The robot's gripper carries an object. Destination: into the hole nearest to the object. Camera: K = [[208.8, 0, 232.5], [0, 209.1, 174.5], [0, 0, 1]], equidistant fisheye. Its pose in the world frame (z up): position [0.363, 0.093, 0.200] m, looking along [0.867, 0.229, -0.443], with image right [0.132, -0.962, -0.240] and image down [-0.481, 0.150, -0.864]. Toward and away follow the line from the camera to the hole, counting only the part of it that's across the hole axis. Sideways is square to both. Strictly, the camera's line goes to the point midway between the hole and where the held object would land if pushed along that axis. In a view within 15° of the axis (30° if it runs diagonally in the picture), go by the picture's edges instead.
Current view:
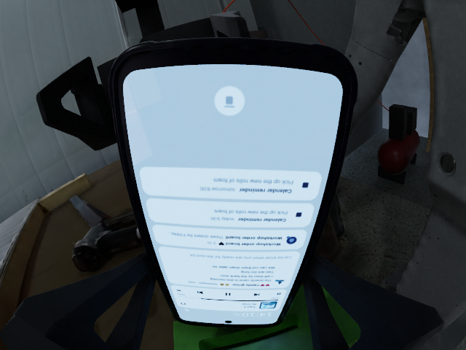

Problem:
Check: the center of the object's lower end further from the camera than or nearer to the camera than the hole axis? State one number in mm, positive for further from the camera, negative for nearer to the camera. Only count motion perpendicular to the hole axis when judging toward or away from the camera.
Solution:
15.5
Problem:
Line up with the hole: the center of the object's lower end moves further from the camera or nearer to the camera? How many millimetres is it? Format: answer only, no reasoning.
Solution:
15.5 mm nearer
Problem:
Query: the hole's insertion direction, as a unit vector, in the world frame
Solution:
[0.00, 0.00, -1.00]
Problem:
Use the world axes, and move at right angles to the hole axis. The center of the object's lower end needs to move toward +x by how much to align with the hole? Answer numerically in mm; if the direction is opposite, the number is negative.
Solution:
-8.0
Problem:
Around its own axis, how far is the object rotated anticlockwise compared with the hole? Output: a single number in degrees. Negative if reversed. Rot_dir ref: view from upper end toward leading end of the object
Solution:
-12.6
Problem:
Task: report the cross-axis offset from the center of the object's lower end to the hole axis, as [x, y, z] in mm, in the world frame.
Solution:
[-8.0, -15.0, 0.0]
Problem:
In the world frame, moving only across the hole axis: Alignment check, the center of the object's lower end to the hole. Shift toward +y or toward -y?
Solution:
-y
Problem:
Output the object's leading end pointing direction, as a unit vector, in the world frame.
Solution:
[-0.04, 0.25, -0.97]
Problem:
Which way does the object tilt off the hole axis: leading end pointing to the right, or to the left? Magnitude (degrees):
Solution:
13.0° left
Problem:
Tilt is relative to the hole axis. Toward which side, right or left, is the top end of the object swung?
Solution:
right
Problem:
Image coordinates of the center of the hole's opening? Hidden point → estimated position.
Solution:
(249, 336)
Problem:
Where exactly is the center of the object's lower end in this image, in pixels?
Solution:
(228, 322)
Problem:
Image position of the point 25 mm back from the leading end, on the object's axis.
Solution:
(228, 309)
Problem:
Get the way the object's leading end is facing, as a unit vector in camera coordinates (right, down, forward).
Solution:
[-0.02, 0.89, 0.45]
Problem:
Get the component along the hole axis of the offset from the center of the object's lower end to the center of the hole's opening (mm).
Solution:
10.5
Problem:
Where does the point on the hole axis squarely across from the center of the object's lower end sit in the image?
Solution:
(246, 332)
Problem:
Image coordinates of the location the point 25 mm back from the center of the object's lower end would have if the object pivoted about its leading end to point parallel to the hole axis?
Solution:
(219, 309)
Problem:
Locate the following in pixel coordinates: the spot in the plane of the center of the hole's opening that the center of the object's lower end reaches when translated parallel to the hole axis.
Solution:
(231, 326)
